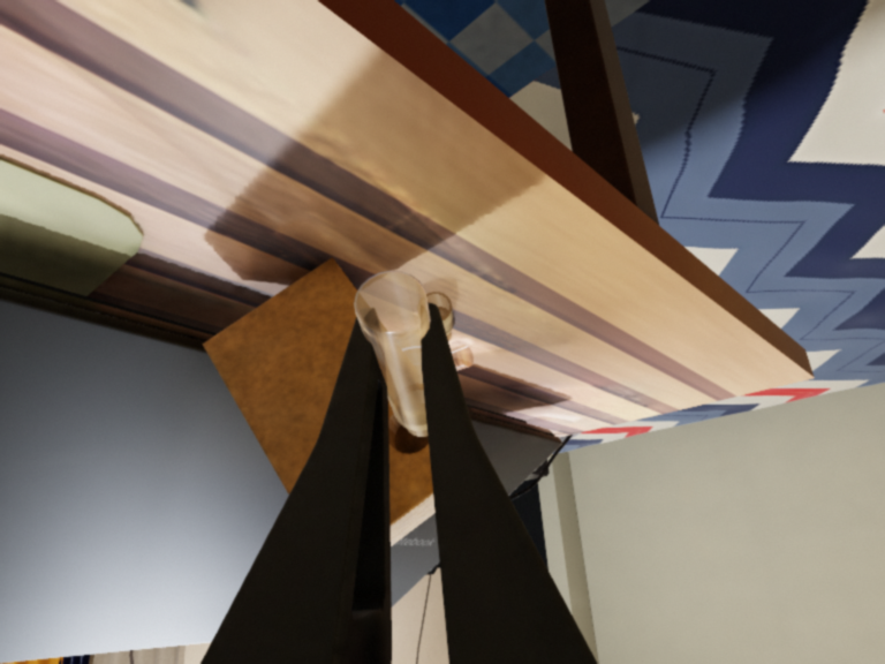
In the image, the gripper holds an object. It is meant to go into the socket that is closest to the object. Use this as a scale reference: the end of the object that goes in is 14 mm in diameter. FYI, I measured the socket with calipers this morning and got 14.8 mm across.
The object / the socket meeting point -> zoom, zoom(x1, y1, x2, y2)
zoom(330, 350, 480, 500)
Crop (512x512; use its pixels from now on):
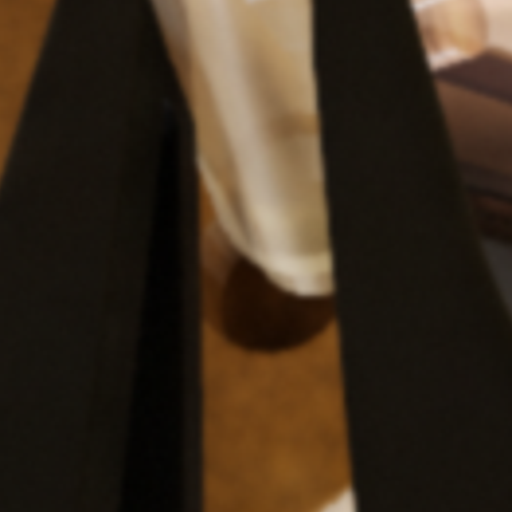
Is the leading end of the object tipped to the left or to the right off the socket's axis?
left
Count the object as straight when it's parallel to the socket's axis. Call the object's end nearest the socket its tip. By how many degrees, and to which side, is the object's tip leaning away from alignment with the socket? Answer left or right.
4 degrees, left
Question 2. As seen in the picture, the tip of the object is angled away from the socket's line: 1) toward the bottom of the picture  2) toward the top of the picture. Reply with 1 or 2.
1
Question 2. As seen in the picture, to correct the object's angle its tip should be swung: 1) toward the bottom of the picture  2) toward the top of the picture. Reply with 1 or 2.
2
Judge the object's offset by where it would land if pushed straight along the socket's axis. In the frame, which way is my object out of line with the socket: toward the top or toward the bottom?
top
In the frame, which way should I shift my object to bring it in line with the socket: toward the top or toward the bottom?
bottom
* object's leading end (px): [314, 236]
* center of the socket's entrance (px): [271, 270]
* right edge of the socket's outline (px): [352, 268]
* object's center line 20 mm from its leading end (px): [293, 149]
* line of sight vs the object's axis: 20°
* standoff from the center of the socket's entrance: 9 mm
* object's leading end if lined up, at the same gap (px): [252, 245]
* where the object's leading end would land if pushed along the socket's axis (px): [330, 262]
